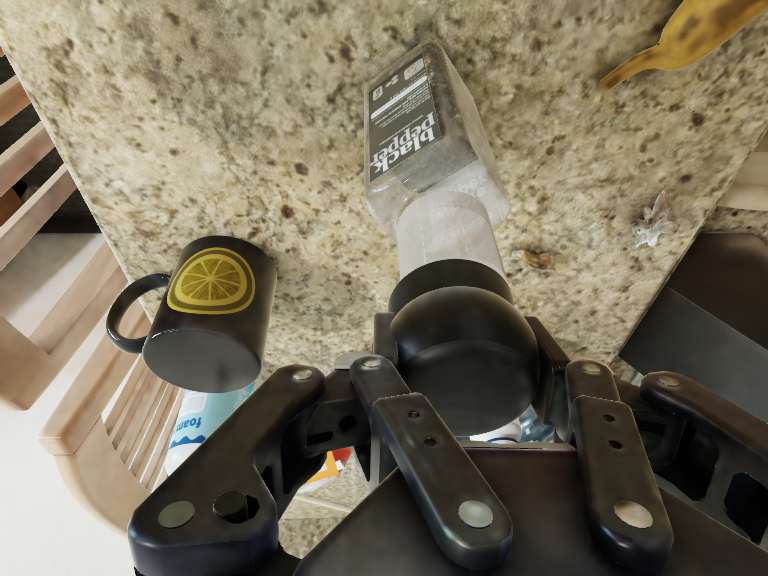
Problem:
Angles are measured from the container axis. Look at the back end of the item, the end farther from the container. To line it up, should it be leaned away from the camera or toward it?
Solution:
Away
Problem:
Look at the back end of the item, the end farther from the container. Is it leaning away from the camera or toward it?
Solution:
Toward it
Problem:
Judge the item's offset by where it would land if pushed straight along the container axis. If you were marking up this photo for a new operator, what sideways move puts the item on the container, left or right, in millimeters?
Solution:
Right, 2.8 mm
